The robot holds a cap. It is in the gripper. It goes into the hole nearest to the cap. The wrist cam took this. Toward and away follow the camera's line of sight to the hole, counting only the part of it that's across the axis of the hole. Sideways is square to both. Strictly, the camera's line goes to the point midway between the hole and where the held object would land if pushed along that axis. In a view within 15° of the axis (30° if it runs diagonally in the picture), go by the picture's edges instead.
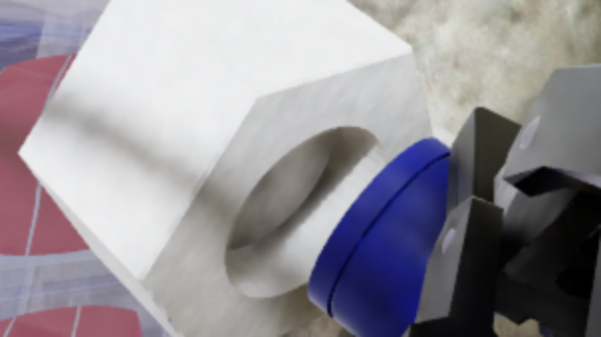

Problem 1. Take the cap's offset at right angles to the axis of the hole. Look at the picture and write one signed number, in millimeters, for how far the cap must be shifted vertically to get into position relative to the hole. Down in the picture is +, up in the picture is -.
+6.2 mm
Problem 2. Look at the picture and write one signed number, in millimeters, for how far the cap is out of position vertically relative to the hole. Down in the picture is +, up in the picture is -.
-6.2 mm
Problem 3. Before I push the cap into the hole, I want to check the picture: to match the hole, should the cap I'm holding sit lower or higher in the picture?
lower
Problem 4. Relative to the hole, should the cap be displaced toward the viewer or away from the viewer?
Away from the viewer
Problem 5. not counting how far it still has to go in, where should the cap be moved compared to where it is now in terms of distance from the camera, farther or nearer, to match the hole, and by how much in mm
farther, 4.2 mm
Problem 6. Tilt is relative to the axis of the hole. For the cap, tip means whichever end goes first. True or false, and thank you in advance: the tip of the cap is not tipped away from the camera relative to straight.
True
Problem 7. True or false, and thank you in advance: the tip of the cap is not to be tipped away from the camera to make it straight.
False
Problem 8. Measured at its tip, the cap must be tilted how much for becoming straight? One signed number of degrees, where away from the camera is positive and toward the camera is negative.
+14°
